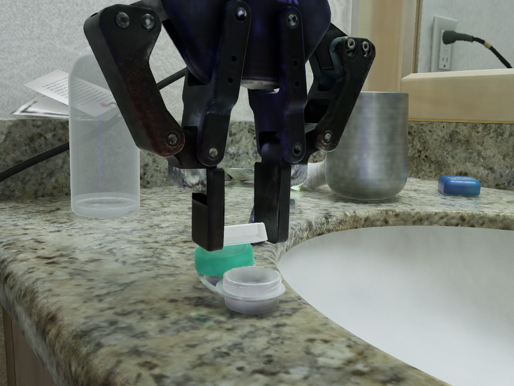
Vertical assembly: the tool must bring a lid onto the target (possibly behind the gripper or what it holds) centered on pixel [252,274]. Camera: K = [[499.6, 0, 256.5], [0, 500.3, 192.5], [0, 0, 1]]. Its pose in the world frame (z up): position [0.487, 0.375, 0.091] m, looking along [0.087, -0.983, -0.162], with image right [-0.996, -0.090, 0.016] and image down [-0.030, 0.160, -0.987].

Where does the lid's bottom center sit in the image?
x=235, y=243
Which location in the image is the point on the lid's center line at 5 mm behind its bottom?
x=234, y=233
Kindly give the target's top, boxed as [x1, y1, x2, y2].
[223, 265, 281, 284]
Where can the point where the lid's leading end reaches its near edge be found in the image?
x=233, y=245
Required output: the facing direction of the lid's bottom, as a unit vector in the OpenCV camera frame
[0.11, 0.99, -0.06]
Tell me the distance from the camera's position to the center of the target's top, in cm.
23.7 cm
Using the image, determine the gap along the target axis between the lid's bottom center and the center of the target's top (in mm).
11.7
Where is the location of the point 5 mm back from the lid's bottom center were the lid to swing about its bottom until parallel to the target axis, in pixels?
x=235, y=233
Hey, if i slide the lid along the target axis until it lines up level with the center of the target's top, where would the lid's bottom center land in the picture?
x=235, y=266
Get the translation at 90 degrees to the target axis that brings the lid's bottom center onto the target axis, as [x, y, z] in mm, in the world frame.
[-9.5, 10.8, 0.0]
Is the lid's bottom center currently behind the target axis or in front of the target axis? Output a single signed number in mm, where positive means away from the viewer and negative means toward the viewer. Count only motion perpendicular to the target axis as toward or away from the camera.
+11.8
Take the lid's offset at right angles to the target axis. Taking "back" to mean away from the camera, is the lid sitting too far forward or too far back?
too far back
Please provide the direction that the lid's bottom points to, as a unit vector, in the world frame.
[-0.15, 0.21, -0.97]
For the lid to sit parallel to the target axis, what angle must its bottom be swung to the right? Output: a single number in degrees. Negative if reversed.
-7
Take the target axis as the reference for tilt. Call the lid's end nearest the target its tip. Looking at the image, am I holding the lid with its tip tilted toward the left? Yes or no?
No
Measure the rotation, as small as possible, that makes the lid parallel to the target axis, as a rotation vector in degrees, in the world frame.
[-12, -8, 0]
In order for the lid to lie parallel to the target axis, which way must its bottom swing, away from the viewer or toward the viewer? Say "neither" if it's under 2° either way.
away
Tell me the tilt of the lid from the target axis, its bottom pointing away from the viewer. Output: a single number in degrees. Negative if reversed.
-13
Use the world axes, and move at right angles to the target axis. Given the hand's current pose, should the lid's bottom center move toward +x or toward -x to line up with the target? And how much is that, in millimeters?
9.5 mm -x
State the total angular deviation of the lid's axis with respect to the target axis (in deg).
15
